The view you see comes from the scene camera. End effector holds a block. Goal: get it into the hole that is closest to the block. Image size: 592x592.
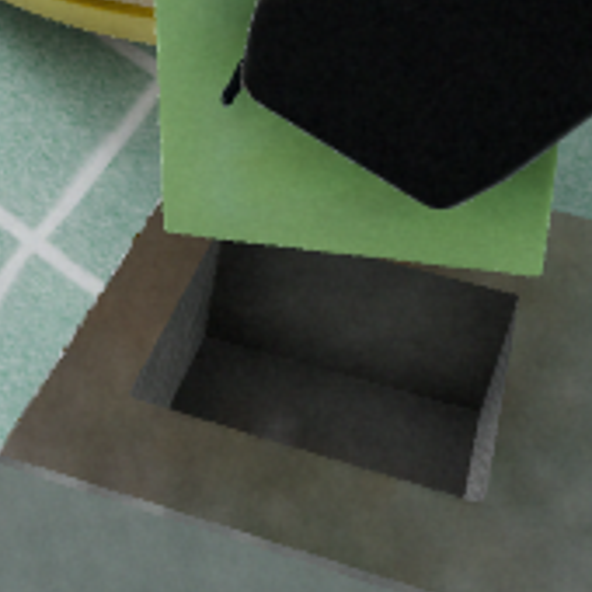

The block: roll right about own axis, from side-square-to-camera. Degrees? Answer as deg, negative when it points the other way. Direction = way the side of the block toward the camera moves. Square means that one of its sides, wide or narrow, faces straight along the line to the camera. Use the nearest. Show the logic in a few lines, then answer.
Across its leading end, its midline runs from [203, 153] to [545, 183]
Square to the camera, that would run from [200, 160] to [544, 175]
So it's rolled about 5° left
Answer: -5

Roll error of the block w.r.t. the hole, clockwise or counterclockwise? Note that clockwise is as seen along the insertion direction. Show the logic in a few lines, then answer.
Across its leading end, its midline runs from [203, 153] to [545, 183]
Matched to the hole, that would run from [206, 148] to [545, 188]
So it's rolled about 4° counterclockwise
Answer: counterclockwise

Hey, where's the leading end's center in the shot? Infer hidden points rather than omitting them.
[369, 167]

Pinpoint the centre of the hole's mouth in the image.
[338, 342]

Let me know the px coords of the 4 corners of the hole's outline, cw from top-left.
[224, 217], [519, 295], [486, 505], [126, 396]

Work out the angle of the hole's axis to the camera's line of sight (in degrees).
53°

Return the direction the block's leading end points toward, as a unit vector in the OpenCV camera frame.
[0.04, 0.84, 0.54]

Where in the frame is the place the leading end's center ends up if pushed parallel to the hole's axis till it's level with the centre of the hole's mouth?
[327, 346]

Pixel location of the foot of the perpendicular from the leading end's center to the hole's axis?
[381, 163]
